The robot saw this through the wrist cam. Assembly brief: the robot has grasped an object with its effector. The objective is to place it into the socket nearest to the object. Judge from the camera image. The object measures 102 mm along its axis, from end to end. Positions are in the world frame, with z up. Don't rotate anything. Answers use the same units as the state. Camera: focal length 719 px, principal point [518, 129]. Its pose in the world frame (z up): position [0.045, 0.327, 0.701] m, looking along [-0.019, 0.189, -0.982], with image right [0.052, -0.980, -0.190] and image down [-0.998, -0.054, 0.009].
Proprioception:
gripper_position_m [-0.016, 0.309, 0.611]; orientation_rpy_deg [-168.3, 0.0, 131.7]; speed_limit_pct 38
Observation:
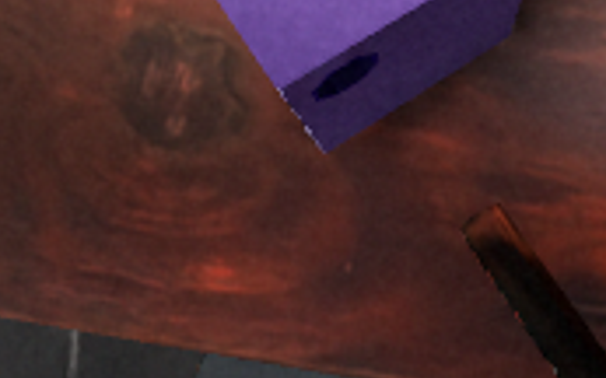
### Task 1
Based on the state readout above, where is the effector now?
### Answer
[-0.016, 0.309, 0.611]
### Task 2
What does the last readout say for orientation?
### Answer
[-168.3, 0.0, 131.7]
